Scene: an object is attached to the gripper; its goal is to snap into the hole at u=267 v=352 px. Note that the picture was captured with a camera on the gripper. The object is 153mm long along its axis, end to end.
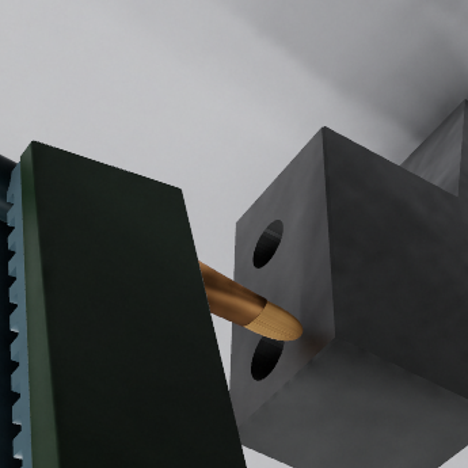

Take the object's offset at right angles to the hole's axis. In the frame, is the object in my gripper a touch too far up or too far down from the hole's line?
up
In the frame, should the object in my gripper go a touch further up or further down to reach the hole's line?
down
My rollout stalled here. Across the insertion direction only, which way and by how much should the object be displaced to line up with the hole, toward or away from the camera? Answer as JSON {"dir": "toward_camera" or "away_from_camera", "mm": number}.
{"dir": "away_from_camera", "mm": 9}
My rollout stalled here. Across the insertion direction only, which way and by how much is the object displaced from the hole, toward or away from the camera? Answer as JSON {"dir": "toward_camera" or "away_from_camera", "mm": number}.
{"dir": "toward_camera", "mm": 9}
